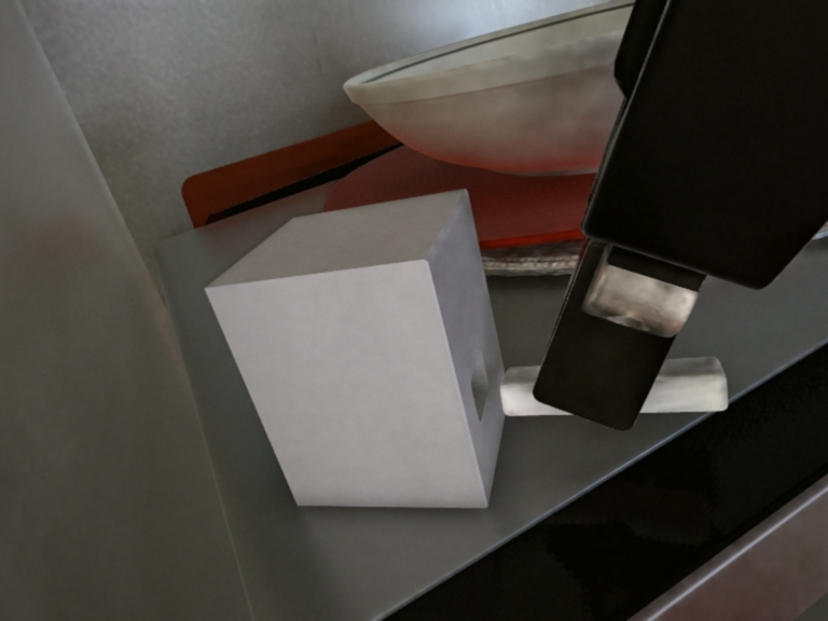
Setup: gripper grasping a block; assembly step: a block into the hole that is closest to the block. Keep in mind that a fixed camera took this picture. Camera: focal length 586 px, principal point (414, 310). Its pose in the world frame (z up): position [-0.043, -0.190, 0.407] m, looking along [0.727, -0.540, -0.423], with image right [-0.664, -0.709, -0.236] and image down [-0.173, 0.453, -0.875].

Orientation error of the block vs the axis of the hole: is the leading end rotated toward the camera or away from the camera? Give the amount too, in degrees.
away, 1.6 degrees
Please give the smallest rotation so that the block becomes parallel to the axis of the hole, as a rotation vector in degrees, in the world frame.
[0, 0, 2]
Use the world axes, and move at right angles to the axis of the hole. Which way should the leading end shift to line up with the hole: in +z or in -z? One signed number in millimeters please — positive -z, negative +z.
-3.6
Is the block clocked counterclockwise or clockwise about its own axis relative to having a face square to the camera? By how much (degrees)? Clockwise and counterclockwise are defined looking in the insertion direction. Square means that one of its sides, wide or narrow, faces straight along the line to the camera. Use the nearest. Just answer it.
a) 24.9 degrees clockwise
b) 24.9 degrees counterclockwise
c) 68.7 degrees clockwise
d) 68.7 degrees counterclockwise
b
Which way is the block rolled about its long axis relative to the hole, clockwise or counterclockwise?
clockwise
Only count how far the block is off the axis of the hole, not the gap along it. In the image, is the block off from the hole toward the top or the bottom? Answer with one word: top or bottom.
bottom
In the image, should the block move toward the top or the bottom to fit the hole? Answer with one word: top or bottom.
top
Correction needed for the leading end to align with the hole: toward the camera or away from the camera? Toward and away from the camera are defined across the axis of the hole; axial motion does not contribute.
toward
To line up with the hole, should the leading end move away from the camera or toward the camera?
toward
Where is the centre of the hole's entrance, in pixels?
(480, 384)
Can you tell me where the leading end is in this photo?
(504, 391)
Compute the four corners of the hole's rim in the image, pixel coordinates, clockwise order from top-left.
(480, 346), (489, 386), (480, 424), (470, 382)
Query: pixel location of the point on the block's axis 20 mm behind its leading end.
(590, 387)
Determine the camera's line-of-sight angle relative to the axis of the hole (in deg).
76.8 degrees
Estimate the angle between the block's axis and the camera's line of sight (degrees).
77.5 degrees
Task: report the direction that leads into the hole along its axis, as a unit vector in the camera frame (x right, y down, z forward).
[-0.94, 0.10, 0.33]
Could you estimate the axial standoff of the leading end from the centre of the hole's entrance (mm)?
5.1 mm
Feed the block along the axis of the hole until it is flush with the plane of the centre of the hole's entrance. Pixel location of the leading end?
(484, 392)
